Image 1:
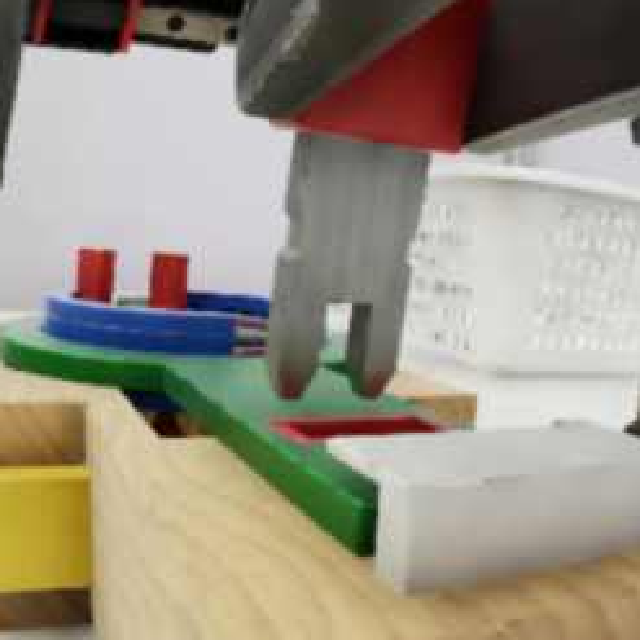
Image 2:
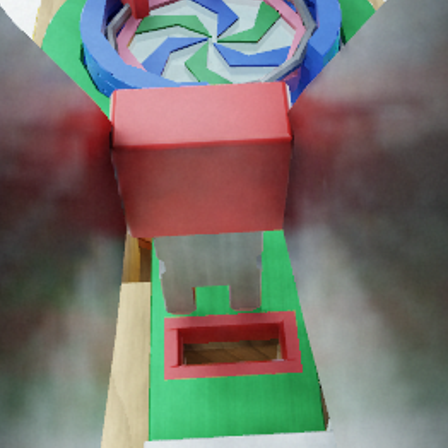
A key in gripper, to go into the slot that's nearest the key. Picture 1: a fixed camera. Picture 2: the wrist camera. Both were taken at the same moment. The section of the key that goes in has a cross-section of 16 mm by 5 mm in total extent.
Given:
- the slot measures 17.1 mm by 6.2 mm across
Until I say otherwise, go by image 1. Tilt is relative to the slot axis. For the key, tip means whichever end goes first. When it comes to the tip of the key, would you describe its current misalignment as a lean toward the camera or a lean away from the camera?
Away
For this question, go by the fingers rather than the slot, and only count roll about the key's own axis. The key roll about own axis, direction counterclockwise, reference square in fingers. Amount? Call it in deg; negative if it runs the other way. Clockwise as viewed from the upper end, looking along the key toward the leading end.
0
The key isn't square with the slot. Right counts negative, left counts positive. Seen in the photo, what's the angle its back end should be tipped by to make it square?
3°
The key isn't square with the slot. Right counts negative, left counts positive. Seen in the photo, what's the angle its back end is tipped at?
-3°
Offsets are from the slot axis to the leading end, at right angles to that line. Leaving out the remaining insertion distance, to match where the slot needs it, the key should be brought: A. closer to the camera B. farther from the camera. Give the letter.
A
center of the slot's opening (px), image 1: (367, 427)
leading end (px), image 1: (327, 397)
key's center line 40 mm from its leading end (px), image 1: (377, 68)
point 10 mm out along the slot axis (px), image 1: (374, 344)
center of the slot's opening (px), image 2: (231, 344)
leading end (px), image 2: (213, 307)
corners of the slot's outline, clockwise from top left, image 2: (179, 330), (280, 324), (284, 358), (180, 364)
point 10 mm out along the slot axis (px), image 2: (230, 312)
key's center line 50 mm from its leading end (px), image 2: (201, 122)
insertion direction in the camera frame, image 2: [0.03, 0.68, 0.74]
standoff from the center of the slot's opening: 2.5 mm
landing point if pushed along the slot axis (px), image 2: (213, 315)
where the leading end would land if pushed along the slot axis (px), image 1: (325, 417)
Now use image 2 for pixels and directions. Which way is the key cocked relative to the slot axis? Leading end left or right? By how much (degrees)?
0°
